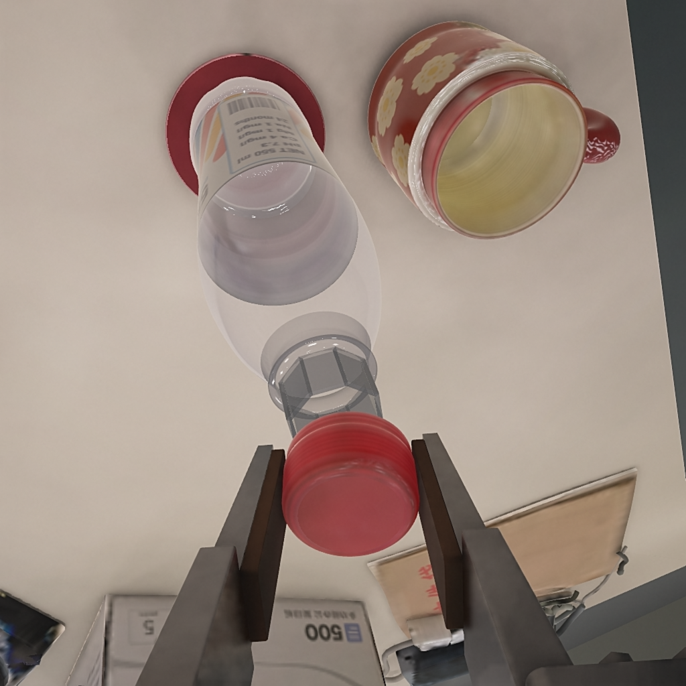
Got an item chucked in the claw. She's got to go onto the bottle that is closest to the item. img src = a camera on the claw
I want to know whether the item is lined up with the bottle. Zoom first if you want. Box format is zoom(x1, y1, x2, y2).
zoom(240, 350, 440, 550)
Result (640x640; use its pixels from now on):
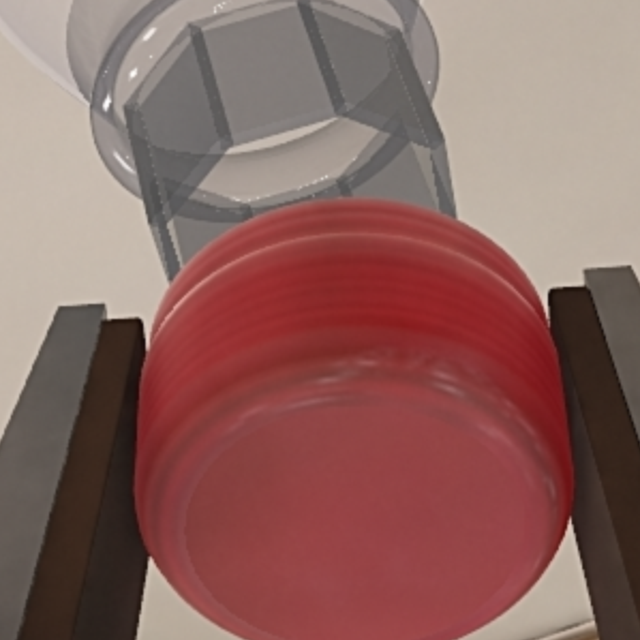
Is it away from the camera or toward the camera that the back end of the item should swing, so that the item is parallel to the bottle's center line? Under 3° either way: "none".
Away
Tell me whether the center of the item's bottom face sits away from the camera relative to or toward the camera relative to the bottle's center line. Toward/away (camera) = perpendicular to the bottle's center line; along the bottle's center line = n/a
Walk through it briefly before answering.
Leading end at [349, 355], bottle at [308, 222]
Gap along the axis ≈ 12.1 mm
Pushed straight on, it lands at [314, 243]
Its miss has a component of 22.0 px away from the camera
Scale that way ≈ 7.84 px/mm
Offset = 22.0 / 7.84 = 2.8 mm
=> Away
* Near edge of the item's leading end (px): [309, 196]
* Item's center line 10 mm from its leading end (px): [353, 446]
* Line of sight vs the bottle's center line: 49°
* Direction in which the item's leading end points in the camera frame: [-0.01, -0.49, 0.87]
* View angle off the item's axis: 42°
